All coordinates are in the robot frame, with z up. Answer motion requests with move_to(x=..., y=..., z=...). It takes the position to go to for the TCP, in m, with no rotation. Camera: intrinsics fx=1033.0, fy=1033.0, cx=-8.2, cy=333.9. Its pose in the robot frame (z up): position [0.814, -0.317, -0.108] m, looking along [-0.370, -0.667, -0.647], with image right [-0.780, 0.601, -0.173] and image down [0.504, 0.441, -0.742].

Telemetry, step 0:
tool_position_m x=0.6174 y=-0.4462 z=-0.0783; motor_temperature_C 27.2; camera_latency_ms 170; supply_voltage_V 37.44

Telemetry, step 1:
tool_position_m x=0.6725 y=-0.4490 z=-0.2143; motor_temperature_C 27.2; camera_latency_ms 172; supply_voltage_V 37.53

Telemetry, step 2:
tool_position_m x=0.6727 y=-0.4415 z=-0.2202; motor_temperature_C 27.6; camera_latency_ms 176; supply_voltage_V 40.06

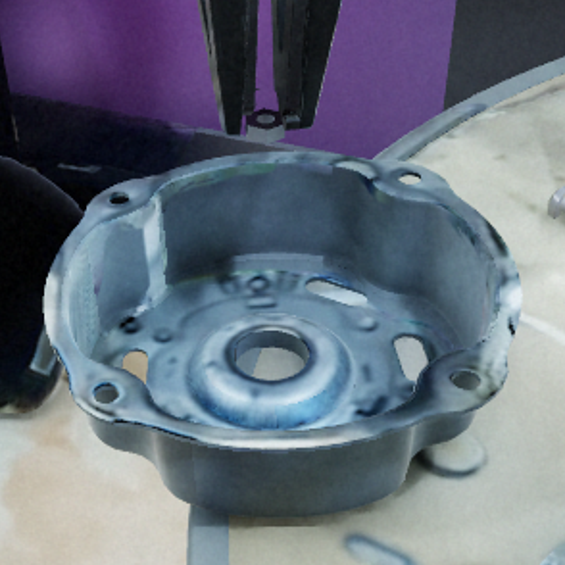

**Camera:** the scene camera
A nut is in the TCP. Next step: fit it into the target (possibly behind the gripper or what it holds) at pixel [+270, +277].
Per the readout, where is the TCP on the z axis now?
-0.2202 m

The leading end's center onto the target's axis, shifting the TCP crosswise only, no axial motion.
move_to(x=0.6919, y=-0.4232, z=-0.2202)

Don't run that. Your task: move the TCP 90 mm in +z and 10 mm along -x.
move_to(x=0.6627, y=-0.4415, z=-0.1302)

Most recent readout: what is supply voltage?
40.06 V

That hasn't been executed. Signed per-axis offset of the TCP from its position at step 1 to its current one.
x=0.0002 y=0.0075 z=-0.0059
